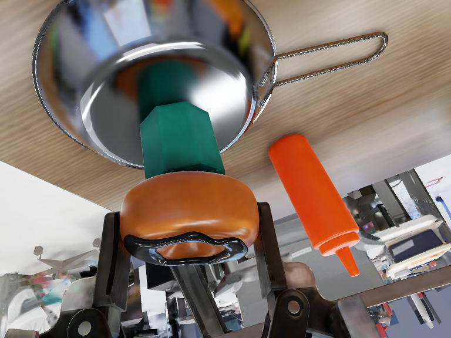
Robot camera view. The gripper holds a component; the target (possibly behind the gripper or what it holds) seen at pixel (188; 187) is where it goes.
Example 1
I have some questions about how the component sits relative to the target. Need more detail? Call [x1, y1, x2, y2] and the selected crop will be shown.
[80, 100, 280, 300]
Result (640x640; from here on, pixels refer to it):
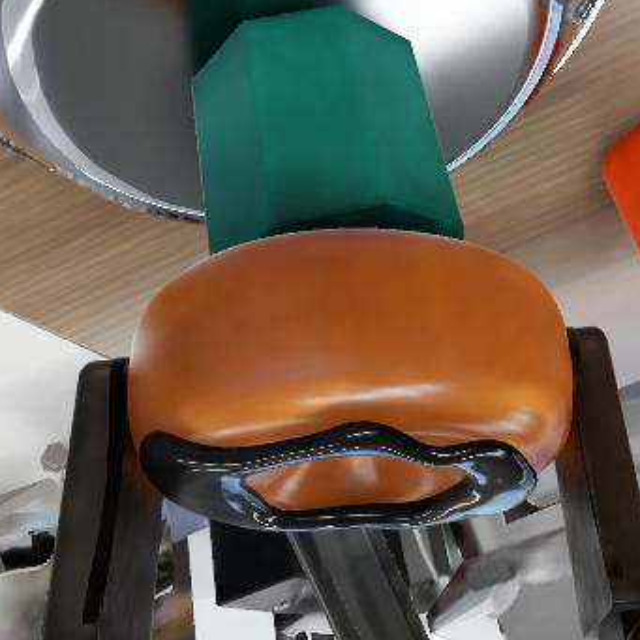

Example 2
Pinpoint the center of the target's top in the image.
[348, 281]

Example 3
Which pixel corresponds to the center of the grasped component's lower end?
[352, 313]

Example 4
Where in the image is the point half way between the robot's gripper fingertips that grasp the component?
[354, 339]

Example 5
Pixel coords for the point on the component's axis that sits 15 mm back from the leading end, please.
[356, 408]

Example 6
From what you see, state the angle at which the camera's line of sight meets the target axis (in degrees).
60

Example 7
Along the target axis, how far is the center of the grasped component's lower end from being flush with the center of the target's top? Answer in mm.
5 mm

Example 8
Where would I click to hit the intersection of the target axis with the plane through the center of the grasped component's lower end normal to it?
[354, 312]

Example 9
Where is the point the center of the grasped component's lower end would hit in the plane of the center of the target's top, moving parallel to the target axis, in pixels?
[346, 282]

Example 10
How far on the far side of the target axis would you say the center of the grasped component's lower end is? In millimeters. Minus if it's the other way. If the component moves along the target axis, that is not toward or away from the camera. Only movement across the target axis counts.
0

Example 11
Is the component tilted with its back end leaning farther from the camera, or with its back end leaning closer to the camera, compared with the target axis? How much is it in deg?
1° farther

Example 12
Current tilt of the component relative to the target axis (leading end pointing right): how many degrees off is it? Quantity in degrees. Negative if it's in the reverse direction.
8

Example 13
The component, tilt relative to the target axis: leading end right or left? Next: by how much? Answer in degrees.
8° right
